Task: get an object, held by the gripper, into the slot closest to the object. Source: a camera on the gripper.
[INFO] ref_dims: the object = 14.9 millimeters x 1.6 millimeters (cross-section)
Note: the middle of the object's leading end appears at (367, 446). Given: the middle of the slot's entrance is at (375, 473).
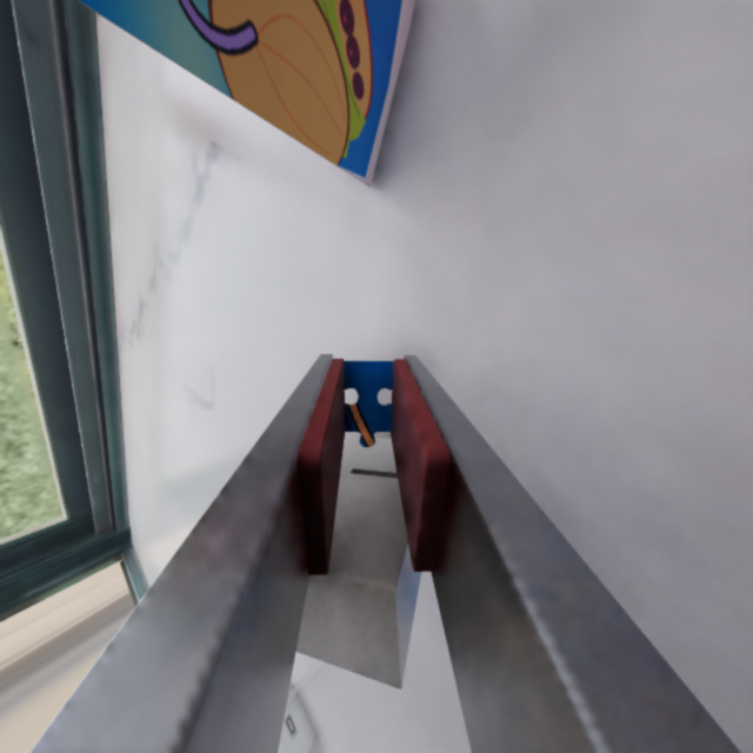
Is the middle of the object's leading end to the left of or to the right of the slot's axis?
Left
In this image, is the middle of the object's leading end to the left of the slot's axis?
Yes
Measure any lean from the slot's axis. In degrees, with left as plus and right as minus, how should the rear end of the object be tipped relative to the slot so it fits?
+4°
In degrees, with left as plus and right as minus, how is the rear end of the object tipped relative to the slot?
-4°
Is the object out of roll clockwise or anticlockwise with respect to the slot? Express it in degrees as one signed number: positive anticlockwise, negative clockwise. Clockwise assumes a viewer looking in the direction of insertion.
21
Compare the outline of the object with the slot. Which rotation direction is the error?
Counterclockwise
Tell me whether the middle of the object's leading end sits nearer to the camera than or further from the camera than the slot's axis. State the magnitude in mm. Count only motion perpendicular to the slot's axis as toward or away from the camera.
2 mm nearer
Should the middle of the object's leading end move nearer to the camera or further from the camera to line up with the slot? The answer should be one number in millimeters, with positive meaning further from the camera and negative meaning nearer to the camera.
2
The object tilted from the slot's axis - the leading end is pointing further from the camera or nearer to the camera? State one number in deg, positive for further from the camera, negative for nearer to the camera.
0
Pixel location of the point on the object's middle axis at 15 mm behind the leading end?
(367, 395)
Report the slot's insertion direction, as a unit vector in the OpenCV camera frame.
[0.06, 0.99, 0.14]
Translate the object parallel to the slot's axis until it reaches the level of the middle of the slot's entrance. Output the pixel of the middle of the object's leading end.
(369, 477)
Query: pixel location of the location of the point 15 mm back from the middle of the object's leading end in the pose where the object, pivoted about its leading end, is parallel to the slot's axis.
(363, 395)
